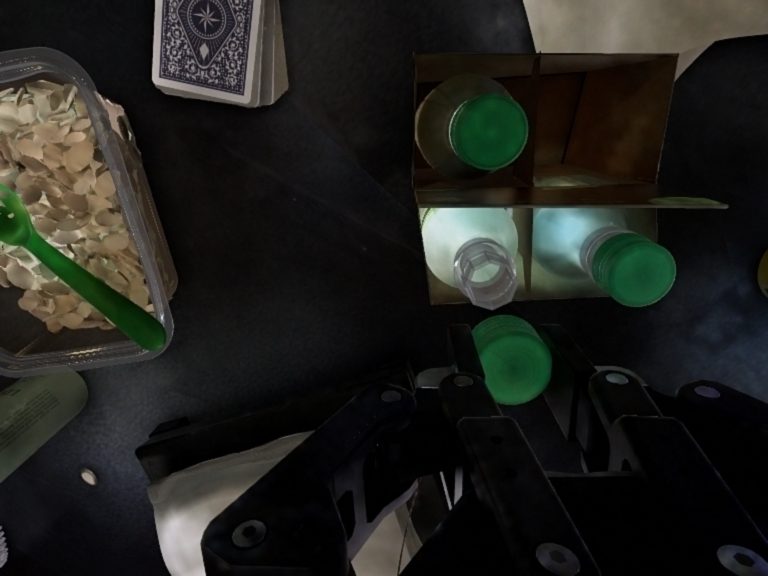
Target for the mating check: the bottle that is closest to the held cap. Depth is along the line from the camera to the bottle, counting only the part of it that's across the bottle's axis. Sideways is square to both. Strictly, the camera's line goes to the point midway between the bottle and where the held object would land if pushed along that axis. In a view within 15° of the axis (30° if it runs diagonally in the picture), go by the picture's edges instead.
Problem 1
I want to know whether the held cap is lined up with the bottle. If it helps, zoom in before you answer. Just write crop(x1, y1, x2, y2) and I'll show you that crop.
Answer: crop(380, 220, 590, 430)
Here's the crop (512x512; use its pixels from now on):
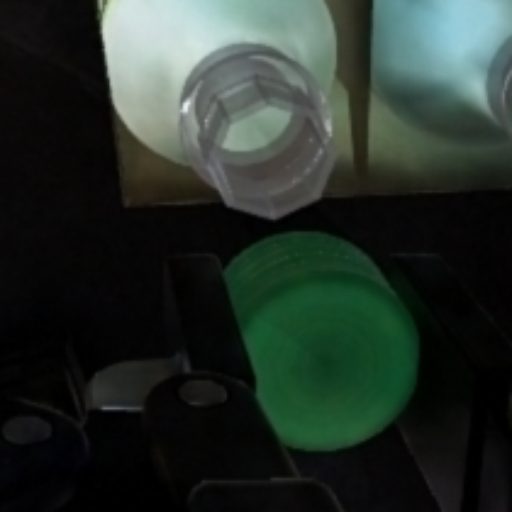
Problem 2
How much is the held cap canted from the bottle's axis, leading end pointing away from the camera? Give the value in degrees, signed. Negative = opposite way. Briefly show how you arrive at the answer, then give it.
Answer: Leading end at (296, 313)
10 mm back along its center line: (311, 341)
If it were straight, that would be at (310, 346)
The difference has a component of 4.1 px nearer to the camera
At about 6.74 px/mm, that's 4.1 / 6.74 = 0.6 mm
Its tail end leans asin(0.6 / 10) = 3° that way, so its leading end points further from the camera
So: 3
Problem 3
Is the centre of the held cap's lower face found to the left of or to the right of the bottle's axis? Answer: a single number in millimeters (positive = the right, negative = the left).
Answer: -6.4
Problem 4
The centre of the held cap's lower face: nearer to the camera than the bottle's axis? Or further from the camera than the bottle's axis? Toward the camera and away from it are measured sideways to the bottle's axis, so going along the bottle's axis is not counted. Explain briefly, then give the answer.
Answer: Leading end at (296, 313), bottle at (272, 159)
Gap along the axis ≈ 23.8 mm
Pushed straight on, it lands at (268, 247)
Its miss has a component of 79.0 px further from the camera
Scale that way ≈ 5.89 px/mm
Offset = 79.0 / 5.89 = 13.4 mm
So: further
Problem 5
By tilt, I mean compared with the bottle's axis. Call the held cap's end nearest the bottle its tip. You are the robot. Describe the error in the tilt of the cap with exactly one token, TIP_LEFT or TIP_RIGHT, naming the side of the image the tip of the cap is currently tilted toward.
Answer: TIP_LEFT
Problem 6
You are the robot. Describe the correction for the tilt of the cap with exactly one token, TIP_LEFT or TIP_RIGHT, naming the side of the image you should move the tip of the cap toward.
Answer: TIP_RIGHT
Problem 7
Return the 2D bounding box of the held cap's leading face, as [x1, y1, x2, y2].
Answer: [207, 228, 385, 394]
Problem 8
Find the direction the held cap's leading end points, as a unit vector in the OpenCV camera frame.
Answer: [0.03, -0.25, 0.97]
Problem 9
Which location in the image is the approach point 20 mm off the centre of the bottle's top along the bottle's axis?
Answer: (296, 205)
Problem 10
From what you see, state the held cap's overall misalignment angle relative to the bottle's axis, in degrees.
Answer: 4°
